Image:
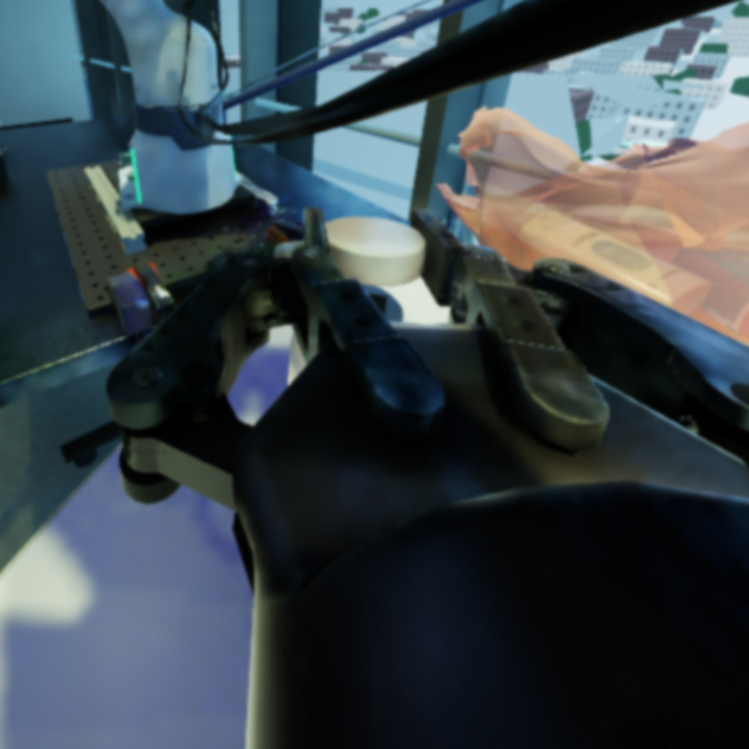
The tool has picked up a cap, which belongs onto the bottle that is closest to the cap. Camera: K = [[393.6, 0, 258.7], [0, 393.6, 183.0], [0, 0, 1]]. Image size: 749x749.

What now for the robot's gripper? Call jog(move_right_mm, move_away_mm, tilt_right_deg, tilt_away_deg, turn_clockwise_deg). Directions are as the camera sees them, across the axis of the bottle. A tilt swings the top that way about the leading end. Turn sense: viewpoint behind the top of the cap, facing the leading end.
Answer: jog(-1.1, 0.1, 3, -7, 0)
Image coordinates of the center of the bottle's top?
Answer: (360, 306)
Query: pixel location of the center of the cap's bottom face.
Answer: (369, 261)
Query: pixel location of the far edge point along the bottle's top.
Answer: (363, 282)
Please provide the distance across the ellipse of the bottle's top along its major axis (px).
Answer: 87 px
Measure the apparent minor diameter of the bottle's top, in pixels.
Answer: 53 px
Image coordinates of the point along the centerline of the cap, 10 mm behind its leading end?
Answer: (370, 238)
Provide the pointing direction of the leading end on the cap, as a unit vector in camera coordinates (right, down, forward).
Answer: [0.00, 0.97, 0.25]
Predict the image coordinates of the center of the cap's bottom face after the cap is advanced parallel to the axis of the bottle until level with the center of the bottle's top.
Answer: (362, 307)
